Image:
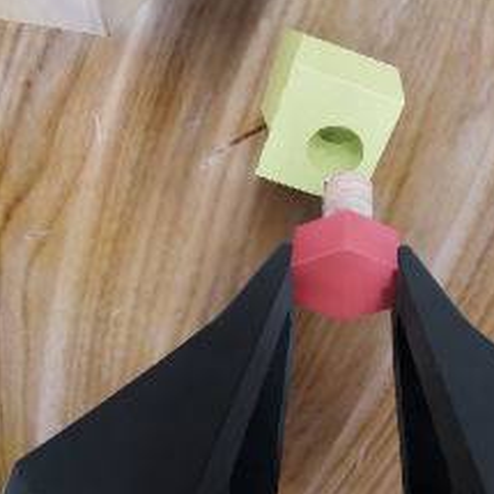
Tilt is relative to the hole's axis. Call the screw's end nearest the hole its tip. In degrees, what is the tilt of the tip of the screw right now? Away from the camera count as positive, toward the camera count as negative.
-8°

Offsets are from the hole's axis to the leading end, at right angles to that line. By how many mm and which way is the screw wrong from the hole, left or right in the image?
4.0 mm right
